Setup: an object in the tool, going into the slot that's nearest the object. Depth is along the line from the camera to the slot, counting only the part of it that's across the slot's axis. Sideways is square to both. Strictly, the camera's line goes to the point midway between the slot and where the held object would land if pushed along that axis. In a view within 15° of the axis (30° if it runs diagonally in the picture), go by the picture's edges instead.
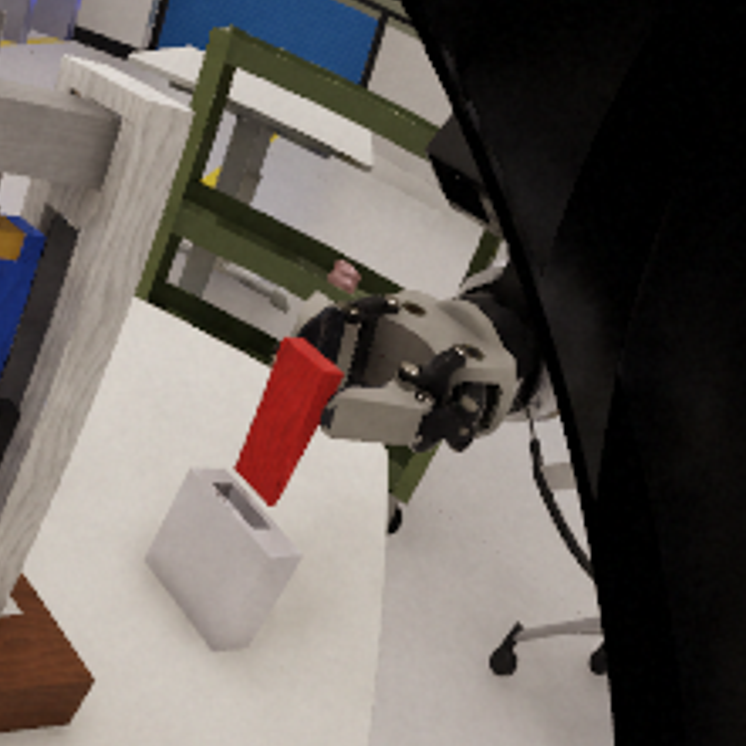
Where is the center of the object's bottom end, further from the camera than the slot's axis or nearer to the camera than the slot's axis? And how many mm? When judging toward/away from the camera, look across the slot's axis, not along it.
Hard to tell from this view: probably between 10.0 mm nearer and 6.0 mm further. I'd look again from closer, or from another side.
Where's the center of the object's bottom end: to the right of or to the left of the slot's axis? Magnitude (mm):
1.0 mm right
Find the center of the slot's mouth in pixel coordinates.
(242, 505)
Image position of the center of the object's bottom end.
(253, 488)
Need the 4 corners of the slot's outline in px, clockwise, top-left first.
(211, 482), (231, 483), (273, 529), (252, 529)
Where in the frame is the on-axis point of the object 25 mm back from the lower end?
(275, 440)
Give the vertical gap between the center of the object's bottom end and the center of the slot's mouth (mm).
9.3
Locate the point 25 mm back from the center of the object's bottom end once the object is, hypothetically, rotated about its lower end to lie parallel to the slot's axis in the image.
(277, 441)
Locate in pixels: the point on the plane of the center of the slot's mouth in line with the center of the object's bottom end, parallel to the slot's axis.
(245, 504)
